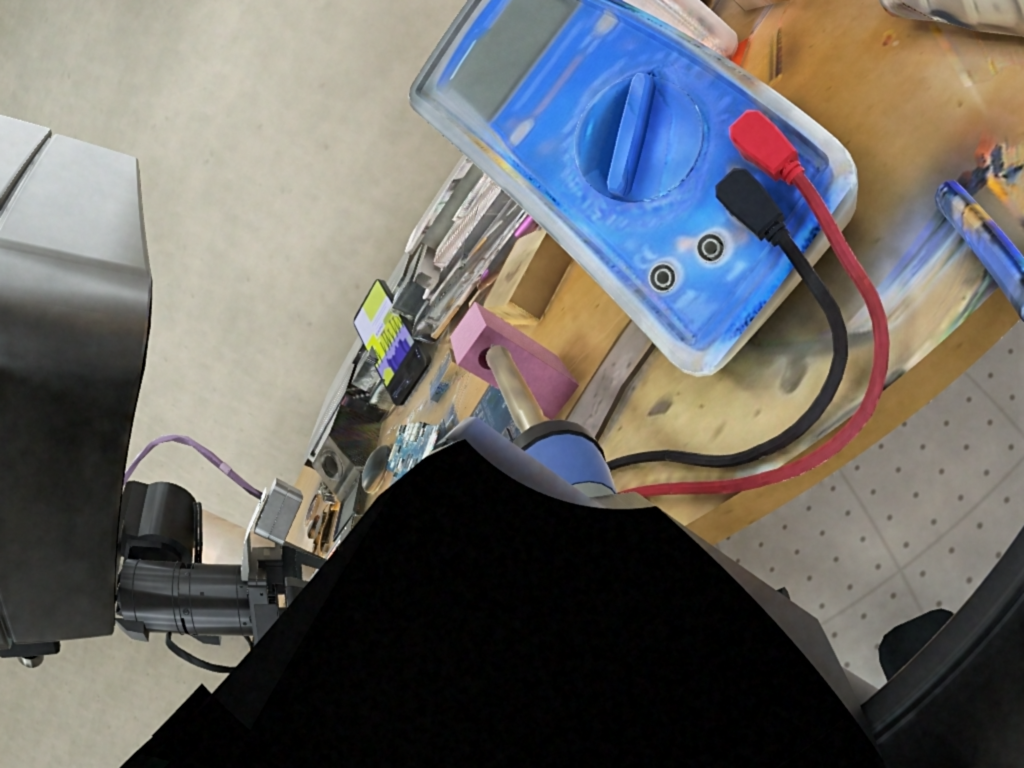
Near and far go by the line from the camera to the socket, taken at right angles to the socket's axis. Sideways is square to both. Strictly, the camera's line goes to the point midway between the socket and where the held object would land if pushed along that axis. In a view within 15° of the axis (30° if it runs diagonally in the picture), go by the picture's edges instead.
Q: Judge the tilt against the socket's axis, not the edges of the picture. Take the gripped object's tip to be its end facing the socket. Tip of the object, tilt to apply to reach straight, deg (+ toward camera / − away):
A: 2°
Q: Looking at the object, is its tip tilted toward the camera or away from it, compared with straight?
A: away
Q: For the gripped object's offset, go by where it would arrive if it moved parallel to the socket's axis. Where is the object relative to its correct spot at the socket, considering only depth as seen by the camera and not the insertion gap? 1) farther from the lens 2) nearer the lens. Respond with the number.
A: 2
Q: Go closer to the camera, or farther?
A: Farther.
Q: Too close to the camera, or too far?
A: Too close.
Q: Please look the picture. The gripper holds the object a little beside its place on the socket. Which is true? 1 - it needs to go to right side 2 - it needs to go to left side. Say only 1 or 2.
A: 2
